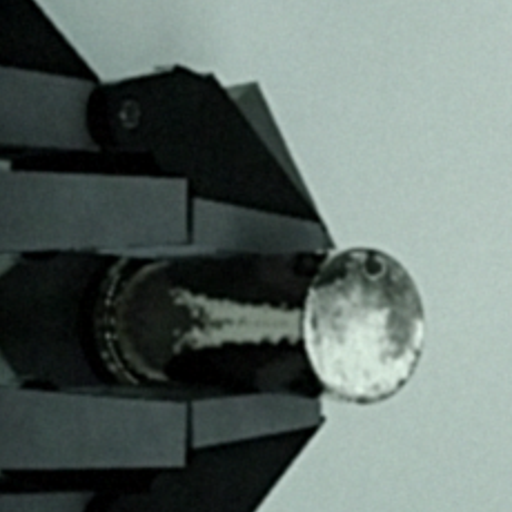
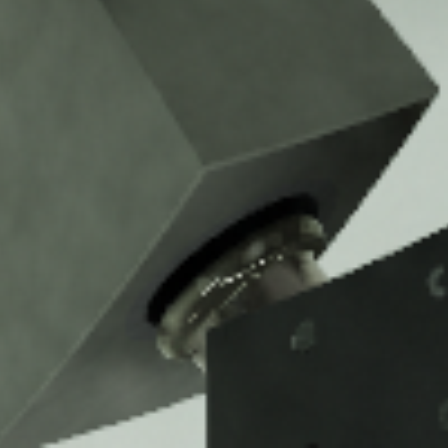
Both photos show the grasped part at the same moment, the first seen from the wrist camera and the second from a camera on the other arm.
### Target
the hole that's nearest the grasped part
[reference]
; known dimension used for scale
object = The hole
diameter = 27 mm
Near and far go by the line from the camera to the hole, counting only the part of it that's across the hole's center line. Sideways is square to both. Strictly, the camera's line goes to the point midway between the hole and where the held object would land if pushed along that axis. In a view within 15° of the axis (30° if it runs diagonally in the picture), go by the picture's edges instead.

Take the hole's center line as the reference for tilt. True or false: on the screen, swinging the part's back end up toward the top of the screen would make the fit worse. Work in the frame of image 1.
True

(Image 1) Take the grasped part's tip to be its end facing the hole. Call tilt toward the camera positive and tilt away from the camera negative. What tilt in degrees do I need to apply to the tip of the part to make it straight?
+4°

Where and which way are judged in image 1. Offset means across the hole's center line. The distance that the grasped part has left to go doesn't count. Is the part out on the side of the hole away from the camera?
Yes

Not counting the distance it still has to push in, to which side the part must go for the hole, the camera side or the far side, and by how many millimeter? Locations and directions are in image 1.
To the camera side, 1 mm.
